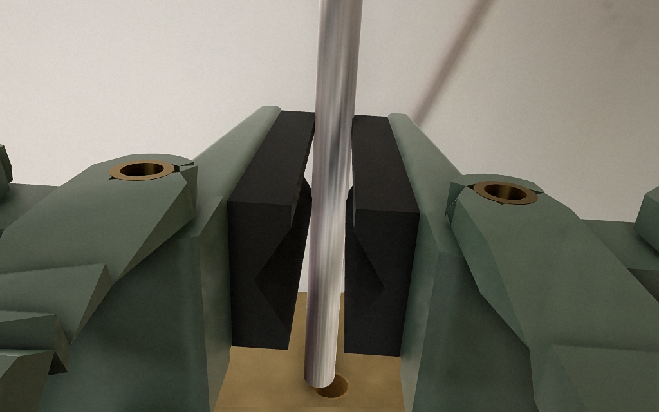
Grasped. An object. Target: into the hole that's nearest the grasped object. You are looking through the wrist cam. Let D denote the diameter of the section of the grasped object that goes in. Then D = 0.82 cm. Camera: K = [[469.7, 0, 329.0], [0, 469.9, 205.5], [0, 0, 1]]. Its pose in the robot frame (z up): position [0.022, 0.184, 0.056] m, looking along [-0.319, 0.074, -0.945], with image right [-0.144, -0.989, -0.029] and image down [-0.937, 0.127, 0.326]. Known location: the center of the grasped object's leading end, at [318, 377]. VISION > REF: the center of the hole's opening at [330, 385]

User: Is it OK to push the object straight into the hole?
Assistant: No. Swing the object's rear end 5° away from the viewer, pivoting on its leading end. Move the object 3.1 mm to the right and 1.7 mm toward the viewer. Then guide it straight in.
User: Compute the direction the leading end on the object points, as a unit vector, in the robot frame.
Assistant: [-0.98, 0.20, -0.08]
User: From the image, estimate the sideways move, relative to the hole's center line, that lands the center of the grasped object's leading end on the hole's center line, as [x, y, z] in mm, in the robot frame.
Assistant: [-0.6, -3.1, 1.7]
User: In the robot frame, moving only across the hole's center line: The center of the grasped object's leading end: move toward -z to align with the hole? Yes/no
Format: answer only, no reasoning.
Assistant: no
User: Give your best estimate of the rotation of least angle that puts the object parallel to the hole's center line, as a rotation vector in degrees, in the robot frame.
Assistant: [1, 4, 0]
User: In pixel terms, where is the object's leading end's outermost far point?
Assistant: [319, 366]
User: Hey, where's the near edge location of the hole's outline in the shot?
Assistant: [329, 397]
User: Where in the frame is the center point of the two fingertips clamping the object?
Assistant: [331, 164]
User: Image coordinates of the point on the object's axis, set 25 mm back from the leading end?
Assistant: [323, 299]
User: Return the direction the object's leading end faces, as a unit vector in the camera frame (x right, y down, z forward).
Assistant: [-0.05, 0.91, 0.40]
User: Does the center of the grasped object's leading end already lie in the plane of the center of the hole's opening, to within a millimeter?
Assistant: yes
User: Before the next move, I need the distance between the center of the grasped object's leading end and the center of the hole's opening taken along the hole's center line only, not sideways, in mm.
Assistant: 0.9
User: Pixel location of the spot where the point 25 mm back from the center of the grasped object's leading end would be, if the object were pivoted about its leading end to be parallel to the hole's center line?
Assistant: [323, 295]
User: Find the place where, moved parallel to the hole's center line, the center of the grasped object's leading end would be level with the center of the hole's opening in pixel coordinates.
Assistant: [318, 379]
